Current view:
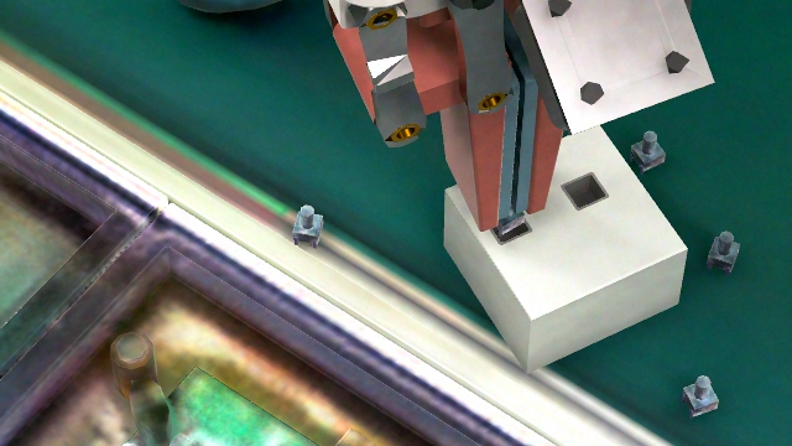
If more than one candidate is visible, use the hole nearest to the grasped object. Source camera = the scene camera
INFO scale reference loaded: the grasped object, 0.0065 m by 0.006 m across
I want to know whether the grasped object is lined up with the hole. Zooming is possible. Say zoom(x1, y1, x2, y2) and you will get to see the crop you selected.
zoom(450, 170, 580, 300)
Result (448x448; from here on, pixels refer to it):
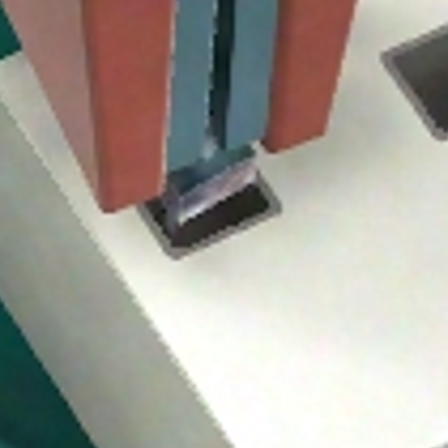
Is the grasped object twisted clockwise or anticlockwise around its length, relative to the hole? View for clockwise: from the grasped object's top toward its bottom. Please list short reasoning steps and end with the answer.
Across its bottom, its midline runs from [149, 205] to [230, 158]
Matched to the hole, that would run from [146, 201] to [233, 162]
So it's rolled about 5° anticlockwise
=> anticlockwise
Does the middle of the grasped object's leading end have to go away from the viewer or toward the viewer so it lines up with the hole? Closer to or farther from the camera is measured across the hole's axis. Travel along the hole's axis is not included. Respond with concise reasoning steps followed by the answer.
Bottom at [190, 181], hole at [198, 191]
Gap along the axis ≈ 3.3 mm
Pushed straight in, it lands at [188, 209]
Its miss has a component of 18.3 px toward the viewer
Scale that way ≈ 12.5 px/mm
Offset = 18.3 / 12.5 = 1.5 mm
=> away
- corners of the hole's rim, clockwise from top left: [125, 175], [222, 132], [273, 208], [175, 251]
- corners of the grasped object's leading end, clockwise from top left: [126, 176], [207, 129], [253, 187], [172, 234]
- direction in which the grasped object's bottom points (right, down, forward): [0.00, 0.51, 0.86]
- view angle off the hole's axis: 34°
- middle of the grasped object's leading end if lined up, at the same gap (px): [200, 164]
